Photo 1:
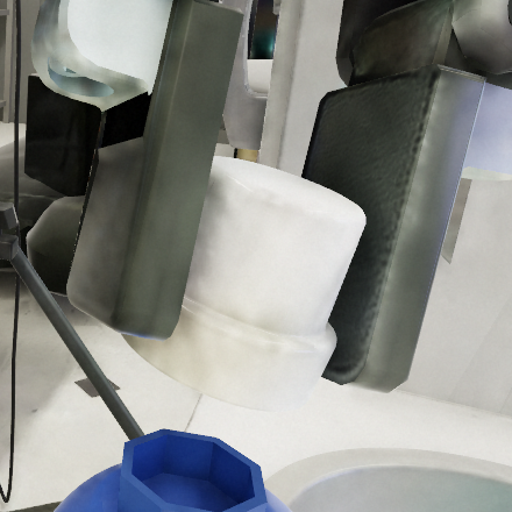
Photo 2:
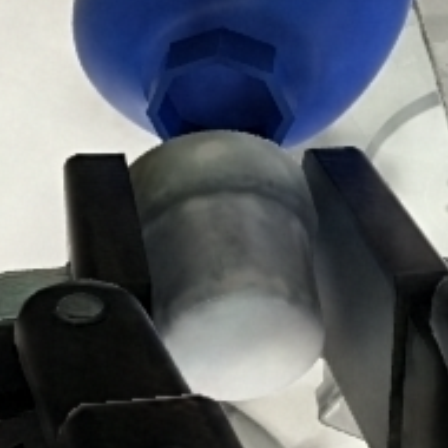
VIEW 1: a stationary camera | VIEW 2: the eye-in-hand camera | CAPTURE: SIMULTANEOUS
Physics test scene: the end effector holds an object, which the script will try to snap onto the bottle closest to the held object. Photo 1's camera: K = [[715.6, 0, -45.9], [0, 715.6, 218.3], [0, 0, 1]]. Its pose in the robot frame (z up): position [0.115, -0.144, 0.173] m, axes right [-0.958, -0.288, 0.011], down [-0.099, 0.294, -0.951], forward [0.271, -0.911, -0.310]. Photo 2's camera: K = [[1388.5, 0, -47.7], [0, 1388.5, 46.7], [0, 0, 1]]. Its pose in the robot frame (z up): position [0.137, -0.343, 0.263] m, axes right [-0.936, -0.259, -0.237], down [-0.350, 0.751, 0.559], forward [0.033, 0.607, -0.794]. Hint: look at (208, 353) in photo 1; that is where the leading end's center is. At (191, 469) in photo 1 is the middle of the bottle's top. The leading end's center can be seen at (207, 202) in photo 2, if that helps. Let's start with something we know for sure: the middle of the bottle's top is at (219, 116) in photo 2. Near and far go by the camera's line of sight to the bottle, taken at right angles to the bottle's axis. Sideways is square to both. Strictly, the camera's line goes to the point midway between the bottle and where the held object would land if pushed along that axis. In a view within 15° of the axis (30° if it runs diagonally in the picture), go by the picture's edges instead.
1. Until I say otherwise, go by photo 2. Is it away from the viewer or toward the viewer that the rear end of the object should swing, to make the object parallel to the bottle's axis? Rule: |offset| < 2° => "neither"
neither

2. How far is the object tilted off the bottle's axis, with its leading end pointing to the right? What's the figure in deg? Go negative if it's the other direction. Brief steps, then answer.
Leading end at (207, 202)
20 mm back along its center line: (235, 324)
If it were straight, that would be at (191, 318)
The difference has a component of 44.7 px to the right
At about 9.1 px/mm, that's 44.7 / 9.1 = 4.9 mm
Its rear end leans asin(4.9 / 20) = 14° that way, so its leading end points to the left
Final answer: -14
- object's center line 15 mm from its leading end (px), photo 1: (254, 248)
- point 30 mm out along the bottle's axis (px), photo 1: (219, 263)
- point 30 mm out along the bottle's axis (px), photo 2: (197, 270)
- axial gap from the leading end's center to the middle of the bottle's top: 17.8 mm
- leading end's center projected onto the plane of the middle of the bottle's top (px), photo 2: (219, 117)
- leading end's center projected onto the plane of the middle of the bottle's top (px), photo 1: (192, 470)
